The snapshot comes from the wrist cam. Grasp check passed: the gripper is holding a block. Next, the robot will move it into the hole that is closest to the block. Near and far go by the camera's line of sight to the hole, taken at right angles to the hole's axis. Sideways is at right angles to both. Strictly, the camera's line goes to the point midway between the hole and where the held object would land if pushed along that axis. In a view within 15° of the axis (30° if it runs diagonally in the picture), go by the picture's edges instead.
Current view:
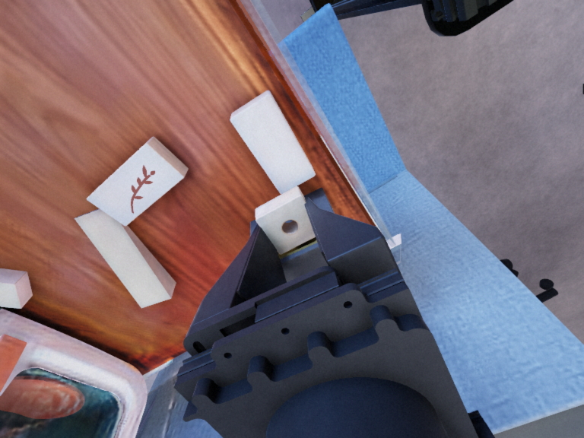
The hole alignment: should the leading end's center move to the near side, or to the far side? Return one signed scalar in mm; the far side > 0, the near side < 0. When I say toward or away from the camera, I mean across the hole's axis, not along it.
2.9
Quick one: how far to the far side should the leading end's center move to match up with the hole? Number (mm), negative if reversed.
2.9
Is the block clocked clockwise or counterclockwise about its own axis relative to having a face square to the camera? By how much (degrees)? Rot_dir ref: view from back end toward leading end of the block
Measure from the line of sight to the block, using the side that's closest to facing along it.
9° clockwise
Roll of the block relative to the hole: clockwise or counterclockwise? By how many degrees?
3° counterclockwise
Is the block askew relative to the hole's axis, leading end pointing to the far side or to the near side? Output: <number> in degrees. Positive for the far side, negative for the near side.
-5
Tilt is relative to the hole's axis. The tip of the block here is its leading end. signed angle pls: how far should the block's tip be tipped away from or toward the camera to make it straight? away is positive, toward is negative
+5°
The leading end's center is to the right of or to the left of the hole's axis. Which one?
Right
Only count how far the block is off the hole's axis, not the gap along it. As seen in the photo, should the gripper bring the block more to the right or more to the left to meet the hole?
It should bring it more to the left.
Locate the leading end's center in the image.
(299, 238)
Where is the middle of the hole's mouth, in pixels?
(290, 243)
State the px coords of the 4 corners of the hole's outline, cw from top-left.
(267, 245), (310, 225), (315, 241), (268, 262)
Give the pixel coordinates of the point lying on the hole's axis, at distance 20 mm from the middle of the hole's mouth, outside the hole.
(276, 221)
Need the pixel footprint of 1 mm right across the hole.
1.5
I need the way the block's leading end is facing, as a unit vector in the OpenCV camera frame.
[0.47, 0.75, 0.47]
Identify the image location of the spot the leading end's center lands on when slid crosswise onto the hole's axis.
(289, 241)
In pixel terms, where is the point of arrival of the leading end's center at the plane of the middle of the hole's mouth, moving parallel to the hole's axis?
(300, 239)
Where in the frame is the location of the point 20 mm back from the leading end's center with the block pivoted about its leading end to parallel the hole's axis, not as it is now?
(285, 215)
